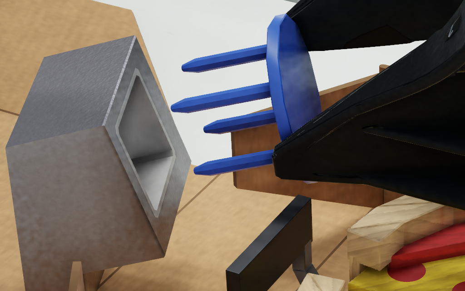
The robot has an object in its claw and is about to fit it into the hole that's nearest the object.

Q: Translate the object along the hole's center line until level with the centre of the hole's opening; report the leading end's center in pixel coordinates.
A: (141, 130)
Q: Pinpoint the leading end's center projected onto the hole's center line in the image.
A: (193, 131)
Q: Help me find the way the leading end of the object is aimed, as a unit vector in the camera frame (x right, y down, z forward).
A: [-0.95, 0.18, 0.25]
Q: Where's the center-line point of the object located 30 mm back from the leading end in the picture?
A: (278, 102)
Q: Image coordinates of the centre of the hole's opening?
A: (146, 142)
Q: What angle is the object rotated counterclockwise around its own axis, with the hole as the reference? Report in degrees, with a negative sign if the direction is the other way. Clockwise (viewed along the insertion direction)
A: -1
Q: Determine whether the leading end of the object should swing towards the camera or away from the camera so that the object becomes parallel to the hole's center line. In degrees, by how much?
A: away, 3°
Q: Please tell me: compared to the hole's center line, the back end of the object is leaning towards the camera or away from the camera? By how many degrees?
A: away, 3°
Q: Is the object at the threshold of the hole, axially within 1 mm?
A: no
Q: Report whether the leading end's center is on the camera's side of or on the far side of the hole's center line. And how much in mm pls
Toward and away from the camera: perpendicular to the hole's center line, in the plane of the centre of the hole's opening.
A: camera's side, 2.6 mm
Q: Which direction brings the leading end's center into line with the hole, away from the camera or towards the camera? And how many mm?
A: away, 2.6 mm
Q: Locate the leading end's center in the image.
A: (188, 119)
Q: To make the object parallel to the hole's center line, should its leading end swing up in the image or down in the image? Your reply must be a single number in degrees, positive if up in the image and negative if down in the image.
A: -2
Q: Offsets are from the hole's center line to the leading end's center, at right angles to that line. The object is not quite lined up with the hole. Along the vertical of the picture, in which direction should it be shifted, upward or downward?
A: Downward
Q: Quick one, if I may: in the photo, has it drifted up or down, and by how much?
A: Up, 4.2 mm
